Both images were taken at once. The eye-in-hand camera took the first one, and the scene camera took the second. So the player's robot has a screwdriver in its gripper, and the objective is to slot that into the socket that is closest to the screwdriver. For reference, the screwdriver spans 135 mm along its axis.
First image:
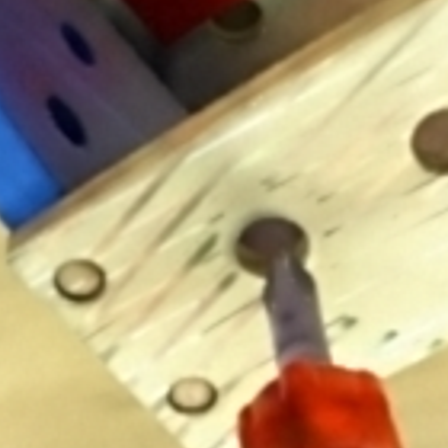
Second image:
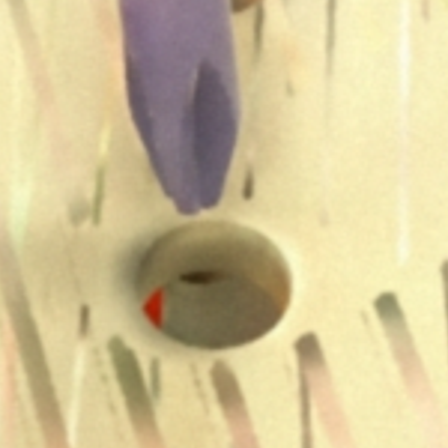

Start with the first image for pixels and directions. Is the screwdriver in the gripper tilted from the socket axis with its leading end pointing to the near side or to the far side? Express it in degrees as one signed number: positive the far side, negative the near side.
7
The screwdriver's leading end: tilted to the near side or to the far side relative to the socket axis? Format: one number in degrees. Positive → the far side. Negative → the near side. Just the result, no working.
7
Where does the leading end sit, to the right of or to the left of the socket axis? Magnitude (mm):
right, 2 mm
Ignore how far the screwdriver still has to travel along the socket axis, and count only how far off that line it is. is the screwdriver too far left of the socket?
no
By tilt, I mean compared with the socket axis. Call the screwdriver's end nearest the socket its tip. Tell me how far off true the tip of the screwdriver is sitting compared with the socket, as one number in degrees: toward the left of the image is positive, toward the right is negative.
2°
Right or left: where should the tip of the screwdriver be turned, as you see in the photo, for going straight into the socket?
right
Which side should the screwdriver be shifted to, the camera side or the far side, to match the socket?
The far side, 3 mm.
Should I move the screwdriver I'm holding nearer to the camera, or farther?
I should move it farther.
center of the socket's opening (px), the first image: (273, 248)
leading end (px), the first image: (283, 261)
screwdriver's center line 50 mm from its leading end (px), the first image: (313, 407)
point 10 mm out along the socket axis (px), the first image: (276, 278)
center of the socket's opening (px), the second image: (214, 282)
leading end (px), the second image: (194, 199)
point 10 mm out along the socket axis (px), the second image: (218, 223)
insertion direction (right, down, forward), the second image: [0.01, 0.58, 0.81]
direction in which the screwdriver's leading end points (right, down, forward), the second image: [0.10, 0.65, 0.75]
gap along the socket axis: 9 mm
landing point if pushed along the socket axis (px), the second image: (192, 255)
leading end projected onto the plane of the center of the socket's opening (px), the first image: (279, 233)
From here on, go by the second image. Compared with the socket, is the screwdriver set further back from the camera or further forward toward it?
Further back
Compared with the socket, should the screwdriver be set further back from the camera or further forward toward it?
Further forward
